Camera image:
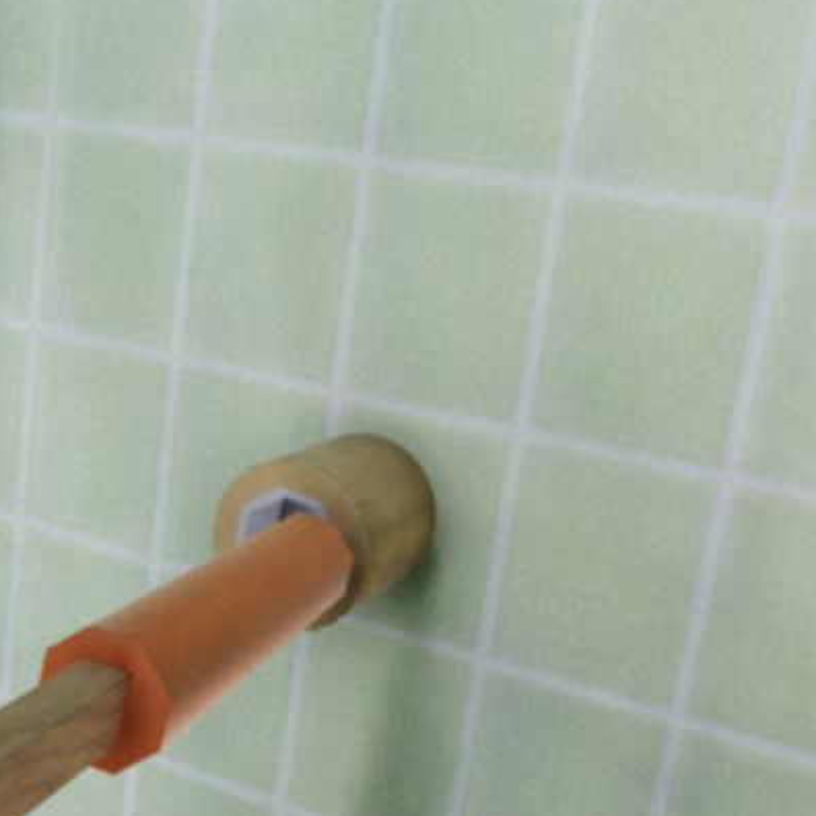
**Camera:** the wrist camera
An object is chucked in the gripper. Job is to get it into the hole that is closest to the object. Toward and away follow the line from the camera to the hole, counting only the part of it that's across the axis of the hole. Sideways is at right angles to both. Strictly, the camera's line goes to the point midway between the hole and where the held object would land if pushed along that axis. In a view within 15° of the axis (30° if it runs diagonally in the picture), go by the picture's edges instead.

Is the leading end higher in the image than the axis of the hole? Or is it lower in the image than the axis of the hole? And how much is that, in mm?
lower, 3.7 mm
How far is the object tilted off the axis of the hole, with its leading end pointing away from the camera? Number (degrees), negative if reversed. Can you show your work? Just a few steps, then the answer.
If it were straight, the object would be seen about 31° from end-on
It's seen about 22° from end-on
Its tail end leans 31 - 22 = 9° towards the camera, so its leading end points away from the camera
Answer: 9
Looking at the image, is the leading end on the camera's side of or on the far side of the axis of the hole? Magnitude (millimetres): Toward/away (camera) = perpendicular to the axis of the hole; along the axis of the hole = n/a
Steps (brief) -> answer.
Leading end at (305, 561), hole at (287, 547)
Gap along the axis ≈ 9.4 mm
Pushed straight in, it lands at (329, 548)
Its miss has a component of 37.2 px towards the camera
Scale that way ≈ 4.82 px/mm
Offset = 37.2 / 4.82 = 7.7 mm
Answer: camera's side, 7.7 mm
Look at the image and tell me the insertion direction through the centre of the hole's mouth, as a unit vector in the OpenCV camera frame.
[0.44, -0.13, 0.89]
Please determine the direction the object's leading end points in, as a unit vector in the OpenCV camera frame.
[0.30, -0.09, 0.95]
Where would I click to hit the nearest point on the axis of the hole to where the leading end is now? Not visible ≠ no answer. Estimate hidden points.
(262, 560)
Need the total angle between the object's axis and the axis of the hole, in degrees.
9°
